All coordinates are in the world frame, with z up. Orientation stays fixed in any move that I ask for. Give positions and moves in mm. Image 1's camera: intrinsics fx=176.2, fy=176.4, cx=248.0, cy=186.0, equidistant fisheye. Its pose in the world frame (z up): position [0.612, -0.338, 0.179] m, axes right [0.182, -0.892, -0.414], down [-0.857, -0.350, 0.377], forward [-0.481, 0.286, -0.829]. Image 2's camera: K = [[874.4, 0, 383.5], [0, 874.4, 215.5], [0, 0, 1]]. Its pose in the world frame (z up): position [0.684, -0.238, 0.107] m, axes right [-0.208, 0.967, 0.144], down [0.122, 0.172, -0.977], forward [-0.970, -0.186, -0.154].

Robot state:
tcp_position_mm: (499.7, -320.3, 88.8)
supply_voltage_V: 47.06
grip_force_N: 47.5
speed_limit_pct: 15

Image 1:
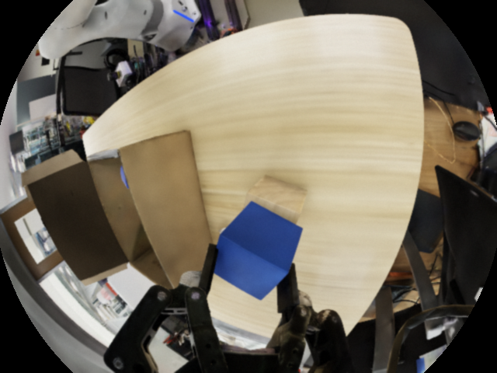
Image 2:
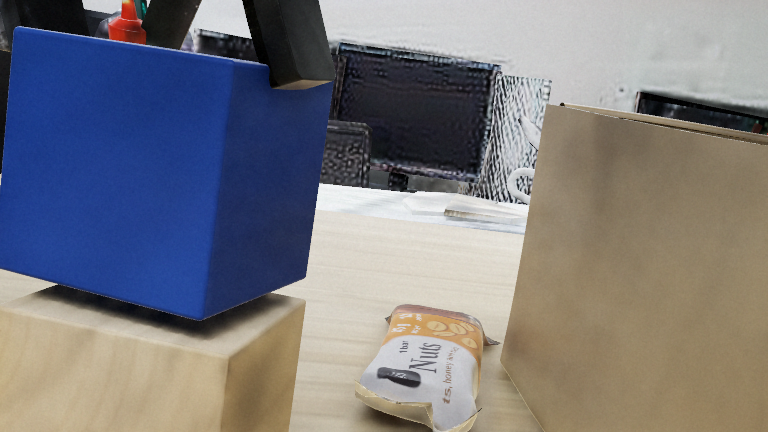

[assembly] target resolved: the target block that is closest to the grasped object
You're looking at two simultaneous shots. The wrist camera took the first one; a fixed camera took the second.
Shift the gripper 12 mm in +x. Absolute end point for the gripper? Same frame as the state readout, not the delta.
(511.7, -320.3, 88.8)
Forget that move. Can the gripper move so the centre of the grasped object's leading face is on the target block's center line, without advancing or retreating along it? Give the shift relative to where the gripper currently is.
(5.3, 4.2, 0.0)
